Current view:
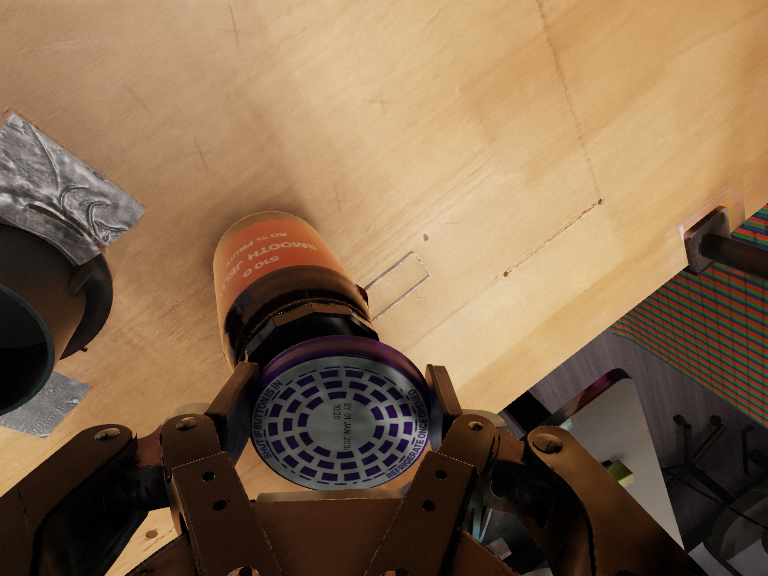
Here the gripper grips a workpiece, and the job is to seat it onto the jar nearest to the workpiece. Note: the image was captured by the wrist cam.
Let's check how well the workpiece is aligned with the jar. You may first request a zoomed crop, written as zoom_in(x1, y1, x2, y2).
zoom_in(150, 240, 420, 510)
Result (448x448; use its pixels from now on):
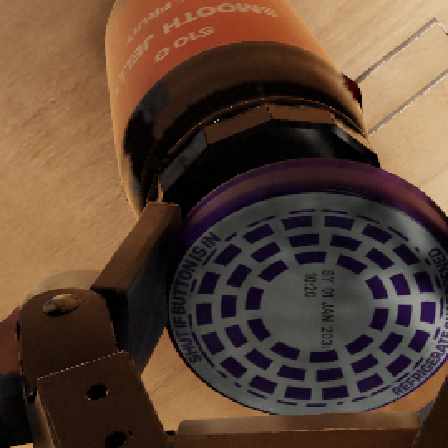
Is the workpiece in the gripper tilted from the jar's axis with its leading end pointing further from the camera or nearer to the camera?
Further
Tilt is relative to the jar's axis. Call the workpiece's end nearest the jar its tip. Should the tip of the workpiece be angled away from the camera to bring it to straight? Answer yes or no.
no
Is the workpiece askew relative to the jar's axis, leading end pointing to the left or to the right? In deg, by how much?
17.0° right
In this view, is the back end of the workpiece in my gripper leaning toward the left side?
Yes
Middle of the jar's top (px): (278, 224)
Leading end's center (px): (318, 283)
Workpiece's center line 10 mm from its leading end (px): (317, 315)
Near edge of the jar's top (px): (237, 128)
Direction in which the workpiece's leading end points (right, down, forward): [-0.06, -0.43, 0.90]
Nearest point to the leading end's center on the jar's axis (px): (303, 287)
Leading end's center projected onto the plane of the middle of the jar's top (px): (292, 221)
